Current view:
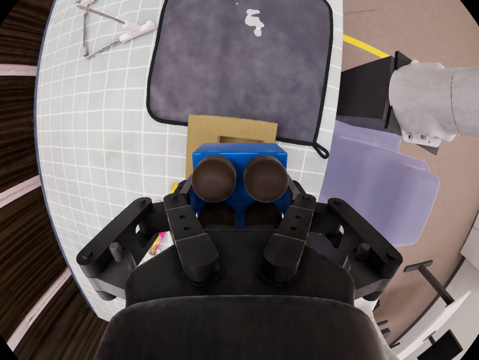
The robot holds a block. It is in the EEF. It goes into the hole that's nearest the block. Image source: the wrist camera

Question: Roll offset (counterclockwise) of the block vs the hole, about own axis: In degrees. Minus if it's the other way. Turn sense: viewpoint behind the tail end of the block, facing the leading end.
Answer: +6

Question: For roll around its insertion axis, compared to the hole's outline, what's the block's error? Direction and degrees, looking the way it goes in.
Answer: Counterclockwise 6°

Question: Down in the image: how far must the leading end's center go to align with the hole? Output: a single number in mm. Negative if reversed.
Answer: +9.0

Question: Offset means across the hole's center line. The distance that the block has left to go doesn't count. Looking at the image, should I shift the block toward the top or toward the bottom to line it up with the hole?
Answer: Shift it toward the bottom of the image.

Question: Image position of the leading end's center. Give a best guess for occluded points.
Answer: (239, 178)

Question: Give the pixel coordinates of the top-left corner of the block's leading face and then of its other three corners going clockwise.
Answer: (202, 143), (276, 143), (272, 209), (206, 209)

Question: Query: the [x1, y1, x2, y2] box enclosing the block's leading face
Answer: [202, 143, 276, 209]

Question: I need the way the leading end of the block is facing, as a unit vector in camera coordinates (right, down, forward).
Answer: [-0.01, -0.34, 0.94]

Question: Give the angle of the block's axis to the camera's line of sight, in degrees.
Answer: 19

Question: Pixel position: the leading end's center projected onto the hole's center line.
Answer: (237, 188)

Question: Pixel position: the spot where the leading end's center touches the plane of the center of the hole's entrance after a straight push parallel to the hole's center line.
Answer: (239, 154)

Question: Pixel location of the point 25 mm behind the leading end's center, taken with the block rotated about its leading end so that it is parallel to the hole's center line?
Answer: (239, 189)
